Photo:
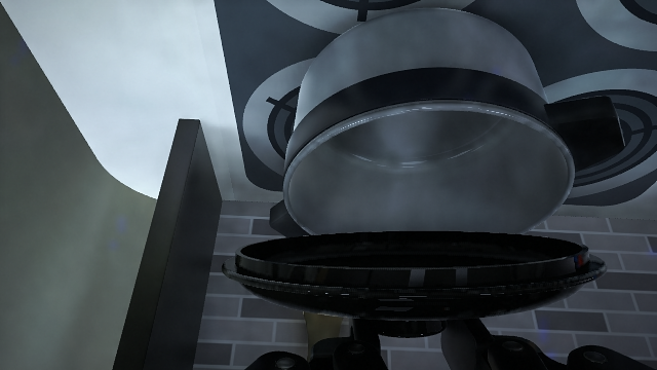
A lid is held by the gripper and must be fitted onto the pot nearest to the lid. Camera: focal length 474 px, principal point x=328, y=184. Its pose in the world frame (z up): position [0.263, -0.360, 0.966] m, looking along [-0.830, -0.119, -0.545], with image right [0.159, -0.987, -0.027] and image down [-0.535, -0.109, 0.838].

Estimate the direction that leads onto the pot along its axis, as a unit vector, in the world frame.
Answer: [0.00, 0.00, -1.00]
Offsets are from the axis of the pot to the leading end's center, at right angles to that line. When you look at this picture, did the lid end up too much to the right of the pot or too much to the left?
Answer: left
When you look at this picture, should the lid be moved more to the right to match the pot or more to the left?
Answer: right
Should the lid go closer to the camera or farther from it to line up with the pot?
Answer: Farther
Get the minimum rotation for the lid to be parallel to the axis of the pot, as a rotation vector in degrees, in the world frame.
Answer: [-8, 31, 0]
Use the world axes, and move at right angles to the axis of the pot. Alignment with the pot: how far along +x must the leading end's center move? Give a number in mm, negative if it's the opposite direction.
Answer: -25
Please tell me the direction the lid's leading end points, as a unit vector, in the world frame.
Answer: [0.51, 0.13, -0.85]
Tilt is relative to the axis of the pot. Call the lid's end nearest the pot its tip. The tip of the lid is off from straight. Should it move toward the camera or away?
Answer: away
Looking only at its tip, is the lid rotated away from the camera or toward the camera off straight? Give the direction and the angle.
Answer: Toward the camera, 31.8°
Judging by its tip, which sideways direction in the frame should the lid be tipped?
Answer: Left
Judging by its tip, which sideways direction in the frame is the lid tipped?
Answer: Right
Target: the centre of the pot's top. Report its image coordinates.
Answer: x=422, y=202
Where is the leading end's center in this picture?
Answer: x=402, y=243
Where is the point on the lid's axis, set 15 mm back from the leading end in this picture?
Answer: x=403, y=286
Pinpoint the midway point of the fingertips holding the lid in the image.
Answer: x=403, y=319
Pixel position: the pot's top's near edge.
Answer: x=418, y=107
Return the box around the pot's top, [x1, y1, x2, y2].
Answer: [283, 106, 575, 260]
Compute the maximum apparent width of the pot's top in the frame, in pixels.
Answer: 293
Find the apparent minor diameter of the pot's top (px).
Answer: 151
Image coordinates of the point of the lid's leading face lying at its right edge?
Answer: x=578, y=242
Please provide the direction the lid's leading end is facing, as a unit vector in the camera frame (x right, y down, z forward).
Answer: [-0.03, -1.00, 0.02]
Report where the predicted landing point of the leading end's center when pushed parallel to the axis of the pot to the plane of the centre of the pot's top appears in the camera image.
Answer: x=397, y=165
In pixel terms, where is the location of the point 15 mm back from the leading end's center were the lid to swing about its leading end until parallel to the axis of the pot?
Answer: x=404, y=284
